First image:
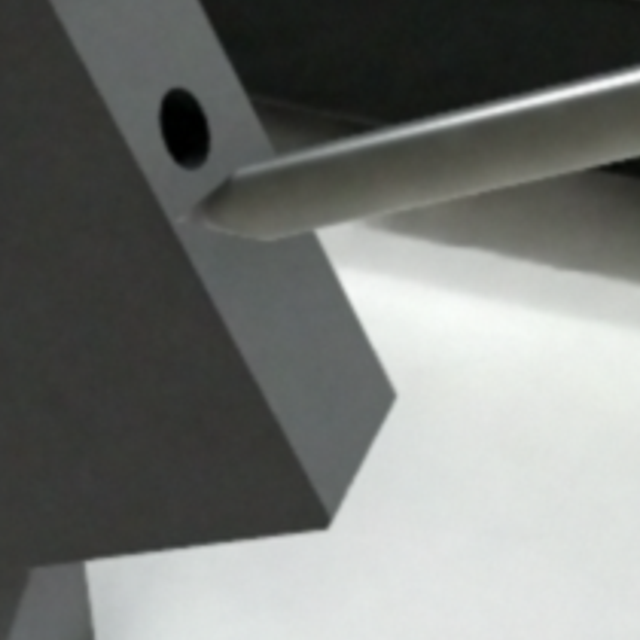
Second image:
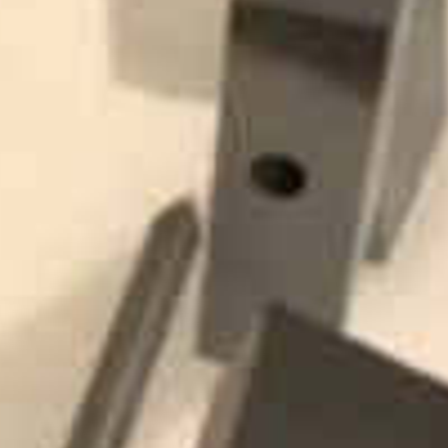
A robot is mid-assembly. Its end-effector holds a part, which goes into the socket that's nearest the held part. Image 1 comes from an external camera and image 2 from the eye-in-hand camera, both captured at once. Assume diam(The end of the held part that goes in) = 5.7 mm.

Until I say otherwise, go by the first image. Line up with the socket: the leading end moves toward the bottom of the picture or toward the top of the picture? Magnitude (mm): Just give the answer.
6.3 mm up

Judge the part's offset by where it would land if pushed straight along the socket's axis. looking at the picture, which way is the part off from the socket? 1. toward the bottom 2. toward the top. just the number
1

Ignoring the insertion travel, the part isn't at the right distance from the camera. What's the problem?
It's too close to the camera.

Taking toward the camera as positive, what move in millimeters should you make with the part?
-6.9 mm

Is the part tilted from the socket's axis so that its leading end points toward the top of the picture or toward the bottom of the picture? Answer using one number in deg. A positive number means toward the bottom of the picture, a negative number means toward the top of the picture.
1
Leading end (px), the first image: [176, 220]
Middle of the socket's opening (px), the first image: [185, 129]
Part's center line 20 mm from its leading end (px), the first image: [418, 163]
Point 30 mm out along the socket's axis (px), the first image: [549, 42]
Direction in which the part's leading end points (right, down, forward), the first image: [-0.87, 0.17, 0.46]
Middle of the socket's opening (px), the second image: [277, 176]
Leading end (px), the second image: [191, 189]
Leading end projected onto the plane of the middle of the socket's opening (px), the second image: [196, 177]
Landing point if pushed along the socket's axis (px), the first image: [153, 225]
